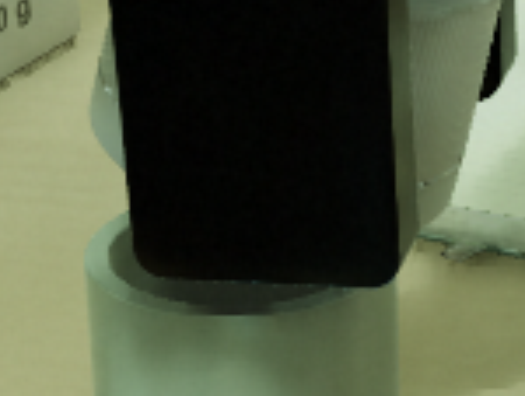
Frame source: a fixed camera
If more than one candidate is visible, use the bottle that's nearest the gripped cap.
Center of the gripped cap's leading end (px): (272, 147)
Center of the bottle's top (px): (240, 247)
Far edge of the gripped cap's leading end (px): (272, 64)
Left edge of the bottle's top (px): (81, 253)
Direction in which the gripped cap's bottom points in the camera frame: [-0.25, 0.84, 0.48]
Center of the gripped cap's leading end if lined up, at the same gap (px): (237, 188)
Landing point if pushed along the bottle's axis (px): (274, 203)
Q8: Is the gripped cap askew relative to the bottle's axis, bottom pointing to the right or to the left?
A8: Left
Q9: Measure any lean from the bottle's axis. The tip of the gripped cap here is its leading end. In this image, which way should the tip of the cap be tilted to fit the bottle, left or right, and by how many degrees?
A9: Right, 14.5 degrees
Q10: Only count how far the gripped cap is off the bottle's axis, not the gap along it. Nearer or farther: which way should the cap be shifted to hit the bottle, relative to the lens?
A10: Nearer
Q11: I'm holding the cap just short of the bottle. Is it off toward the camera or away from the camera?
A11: It's off away from the camera.
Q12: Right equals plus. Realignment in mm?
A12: -3.0 mm
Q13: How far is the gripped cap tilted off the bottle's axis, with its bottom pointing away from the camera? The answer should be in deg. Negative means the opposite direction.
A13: 4.9
